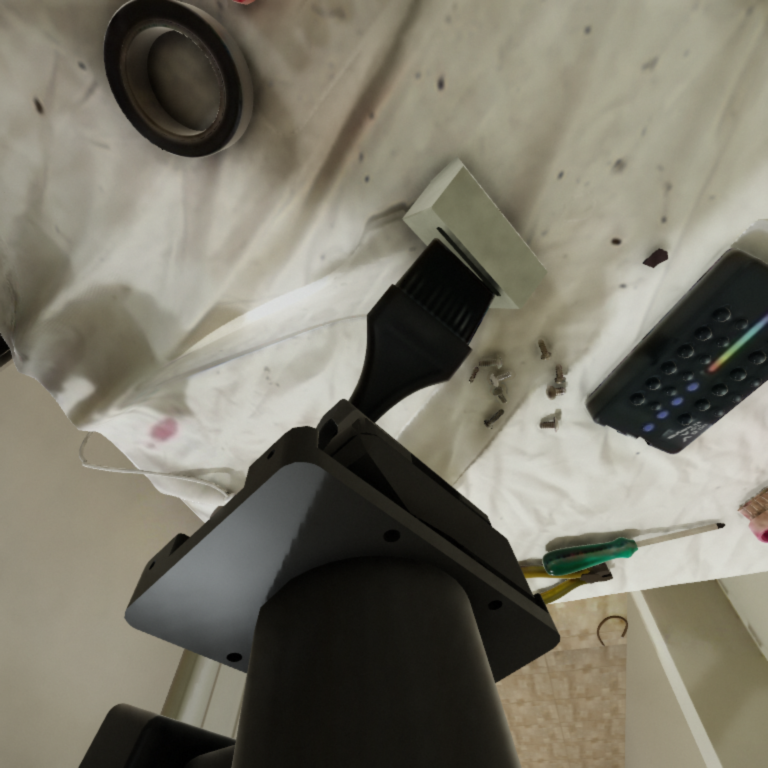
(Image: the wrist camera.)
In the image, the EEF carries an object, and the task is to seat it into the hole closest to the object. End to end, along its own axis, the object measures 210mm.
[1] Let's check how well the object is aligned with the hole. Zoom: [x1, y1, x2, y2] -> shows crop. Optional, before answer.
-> [290, 170, 610, 490]
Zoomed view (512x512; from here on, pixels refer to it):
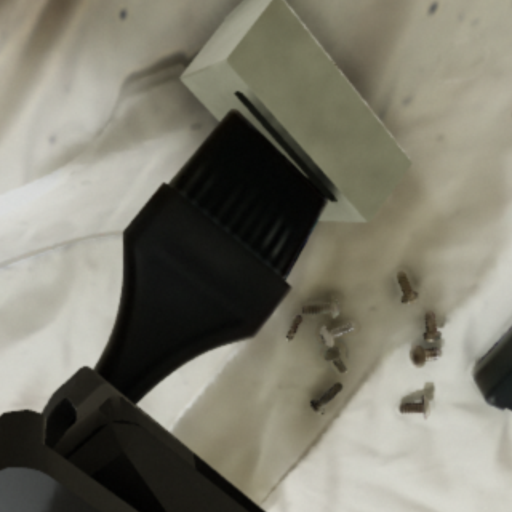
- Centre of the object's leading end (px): (284, 155)
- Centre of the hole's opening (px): (287, 149)
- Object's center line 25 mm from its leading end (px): (232, 225)
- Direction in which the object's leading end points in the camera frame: [0.59, -0.81, 0.00]
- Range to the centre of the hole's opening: 21.0 cm
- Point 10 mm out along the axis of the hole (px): (267, 176)
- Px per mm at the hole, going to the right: 3.5
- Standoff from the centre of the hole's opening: 2.0 mm
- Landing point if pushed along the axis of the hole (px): (288, 150)
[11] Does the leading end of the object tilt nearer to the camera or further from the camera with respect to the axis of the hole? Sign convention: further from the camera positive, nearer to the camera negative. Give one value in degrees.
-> -6
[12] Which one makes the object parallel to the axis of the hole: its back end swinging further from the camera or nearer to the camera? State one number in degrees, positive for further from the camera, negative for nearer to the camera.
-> -6
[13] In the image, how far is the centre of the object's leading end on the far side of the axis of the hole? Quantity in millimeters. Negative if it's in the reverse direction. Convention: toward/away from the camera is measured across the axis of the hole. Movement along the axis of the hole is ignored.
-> 0.2
